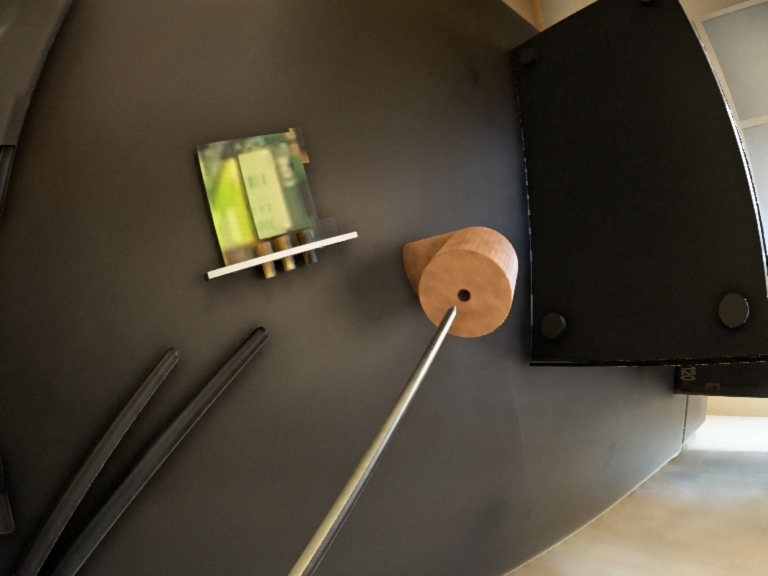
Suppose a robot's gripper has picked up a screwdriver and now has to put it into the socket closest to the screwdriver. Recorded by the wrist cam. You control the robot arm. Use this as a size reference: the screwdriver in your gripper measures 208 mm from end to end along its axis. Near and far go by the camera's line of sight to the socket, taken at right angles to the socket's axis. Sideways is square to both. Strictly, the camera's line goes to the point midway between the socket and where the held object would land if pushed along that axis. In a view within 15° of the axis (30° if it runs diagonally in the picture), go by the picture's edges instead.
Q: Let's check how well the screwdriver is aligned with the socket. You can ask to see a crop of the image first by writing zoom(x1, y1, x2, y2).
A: zoom(410, 250, 510, 350)
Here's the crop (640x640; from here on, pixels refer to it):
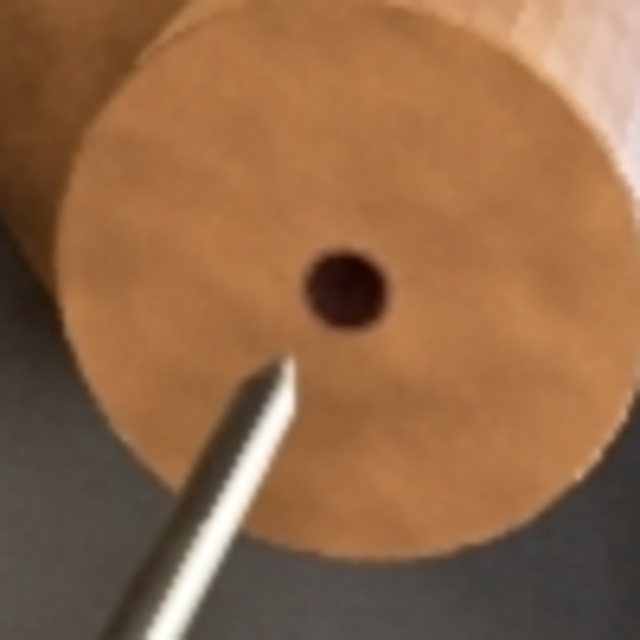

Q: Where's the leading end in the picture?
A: [284, 360]

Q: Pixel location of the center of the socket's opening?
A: [346, 291]

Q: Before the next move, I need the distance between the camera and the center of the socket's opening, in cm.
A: 18.0 cm

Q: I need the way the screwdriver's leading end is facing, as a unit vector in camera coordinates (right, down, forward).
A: [0.38, -0.41, 0.83]

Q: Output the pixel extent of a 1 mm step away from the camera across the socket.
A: 12.9

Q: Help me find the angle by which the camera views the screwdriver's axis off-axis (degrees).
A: 30 degrees

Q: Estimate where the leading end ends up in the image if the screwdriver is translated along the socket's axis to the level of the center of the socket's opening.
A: [322, 286]

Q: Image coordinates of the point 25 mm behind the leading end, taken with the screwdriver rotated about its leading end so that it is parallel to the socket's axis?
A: [192, 535]

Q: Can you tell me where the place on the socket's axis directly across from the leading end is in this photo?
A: [310, 365]

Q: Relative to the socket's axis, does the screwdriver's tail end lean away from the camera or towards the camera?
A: Away
